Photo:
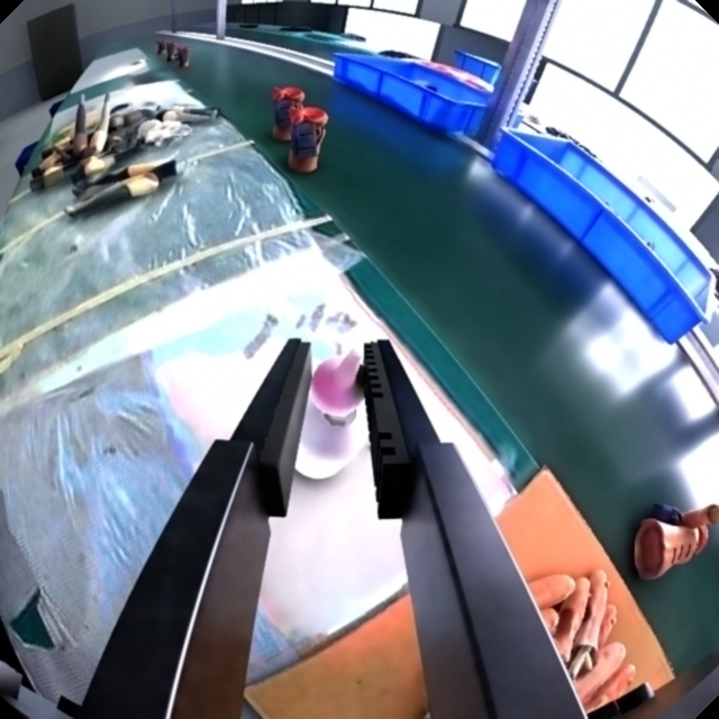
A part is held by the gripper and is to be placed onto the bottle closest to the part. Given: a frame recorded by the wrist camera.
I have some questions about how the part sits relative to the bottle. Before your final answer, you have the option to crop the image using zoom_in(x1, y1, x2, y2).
zoom_in(210, 280, 490, 560)
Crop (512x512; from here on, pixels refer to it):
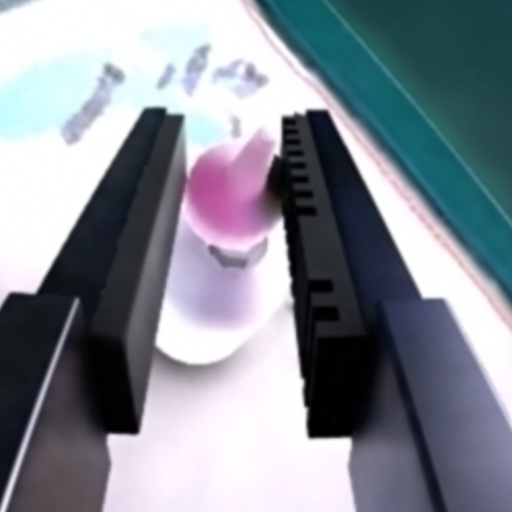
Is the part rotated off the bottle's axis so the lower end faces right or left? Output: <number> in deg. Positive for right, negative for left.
-4
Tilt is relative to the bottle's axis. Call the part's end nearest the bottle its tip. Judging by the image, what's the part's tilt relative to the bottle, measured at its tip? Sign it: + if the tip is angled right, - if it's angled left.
-4°
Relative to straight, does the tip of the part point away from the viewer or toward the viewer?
away
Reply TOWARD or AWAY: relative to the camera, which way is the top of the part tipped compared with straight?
TOWARD
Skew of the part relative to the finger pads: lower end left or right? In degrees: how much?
7° left
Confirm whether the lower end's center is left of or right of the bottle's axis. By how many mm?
3 mm left
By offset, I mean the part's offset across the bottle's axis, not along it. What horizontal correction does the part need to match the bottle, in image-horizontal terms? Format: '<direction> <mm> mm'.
right 3 mm
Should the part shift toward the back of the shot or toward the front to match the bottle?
Toward the back
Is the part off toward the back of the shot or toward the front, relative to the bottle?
Toward the front
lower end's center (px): [231, 201]
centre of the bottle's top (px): [238, 231]
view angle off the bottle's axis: 24°
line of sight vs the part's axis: 15°
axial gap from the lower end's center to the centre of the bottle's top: 28 mm
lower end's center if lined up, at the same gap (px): [256, 168]
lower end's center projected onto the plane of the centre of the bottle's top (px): [217, 260]
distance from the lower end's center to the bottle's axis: 8 mm
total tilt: 12°
